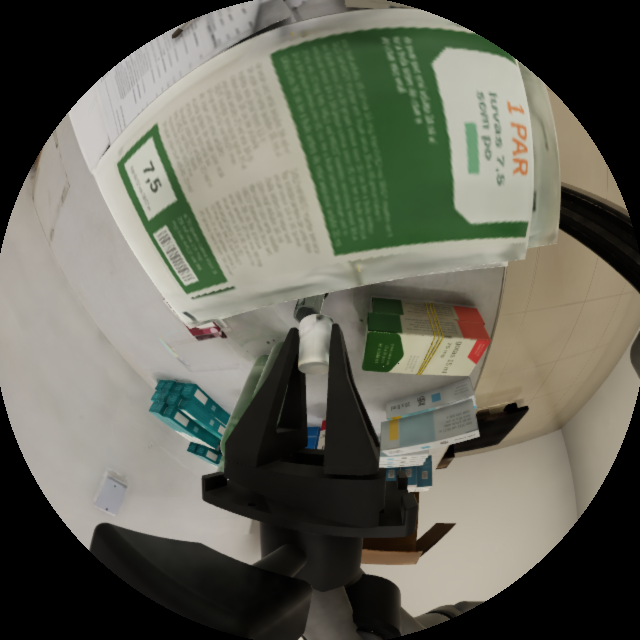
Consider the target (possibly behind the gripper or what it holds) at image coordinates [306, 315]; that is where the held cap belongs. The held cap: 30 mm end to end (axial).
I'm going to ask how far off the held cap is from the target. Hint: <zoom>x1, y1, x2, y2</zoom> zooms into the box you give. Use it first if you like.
<zoom>280, 290, 390, 400</zoom>
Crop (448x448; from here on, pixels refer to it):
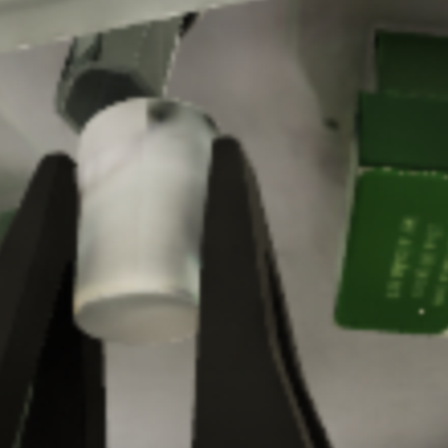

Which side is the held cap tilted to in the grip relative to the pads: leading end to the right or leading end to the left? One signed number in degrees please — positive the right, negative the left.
-2

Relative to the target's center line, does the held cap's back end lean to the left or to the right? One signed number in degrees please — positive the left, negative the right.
-10

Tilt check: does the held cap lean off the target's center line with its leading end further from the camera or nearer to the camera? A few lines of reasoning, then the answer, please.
If it were straight, the held cap would be seen about 43° from end-on
It's seen about 54° from end-on
Its back end leans 54 - 43 = 11° further from the camera, so its leading end points nearer to the camera
=> nearer
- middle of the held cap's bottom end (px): (150, 139)
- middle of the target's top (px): (106, 105)
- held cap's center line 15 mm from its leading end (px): (144, 226)
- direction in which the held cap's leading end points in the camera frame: [0.05, -0.80, 0.60]
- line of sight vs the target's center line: 41 degrees
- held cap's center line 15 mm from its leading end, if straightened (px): (130, 210)
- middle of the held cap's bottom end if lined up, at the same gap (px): (97, 130)
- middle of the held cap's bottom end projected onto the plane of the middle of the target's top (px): (157, 113)
